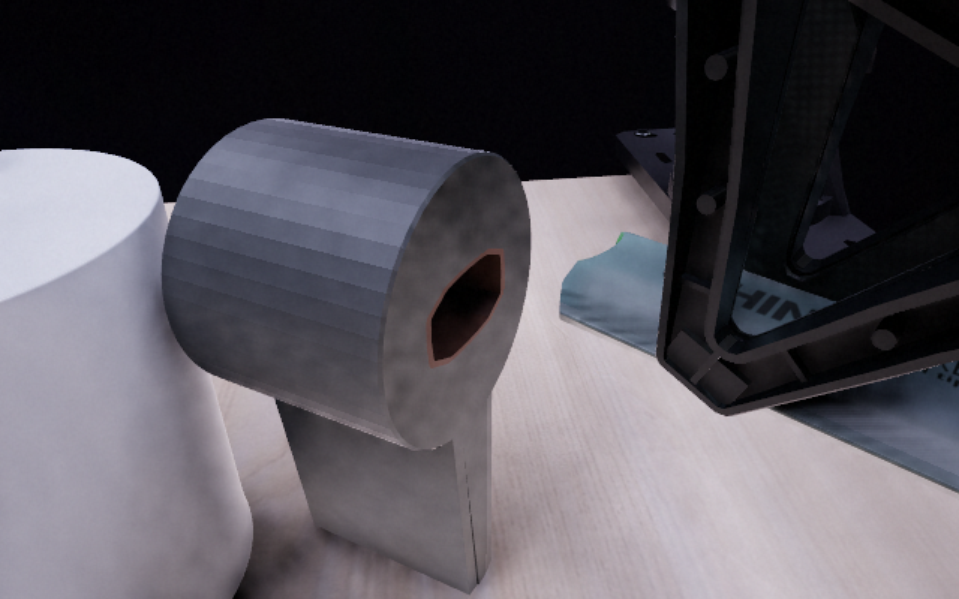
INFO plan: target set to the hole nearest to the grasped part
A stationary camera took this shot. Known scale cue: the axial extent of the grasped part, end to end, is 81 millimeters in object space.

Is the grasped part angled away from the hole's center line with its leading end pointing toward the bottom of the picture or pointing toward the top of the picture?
up

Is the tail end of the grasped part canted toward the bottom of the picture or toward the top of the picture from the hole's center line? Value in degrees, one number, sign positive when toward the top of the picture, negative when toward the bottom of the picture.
-8

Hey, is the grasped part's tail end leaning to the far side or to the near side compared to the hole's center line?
near side

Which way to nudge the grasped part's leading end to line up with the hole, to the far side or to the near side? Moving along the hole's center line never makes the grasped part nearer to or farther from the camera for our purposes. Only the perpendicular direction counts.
near side

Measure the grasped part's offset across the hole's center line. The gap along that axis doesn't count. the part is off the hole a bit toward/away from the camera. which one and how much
away, 8 mm
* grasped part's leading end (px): [597, 274]
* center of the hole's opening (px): [468, 305]
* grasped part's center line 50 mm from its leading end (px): [890, 388]
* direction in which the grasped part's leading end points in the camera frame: [-0.76, -0.35, 0.54]
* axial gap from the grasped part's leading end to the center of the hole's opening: 20 mm
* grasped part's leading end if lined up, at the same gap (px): [570, 331]
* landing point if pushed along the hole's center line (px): [499, 252]
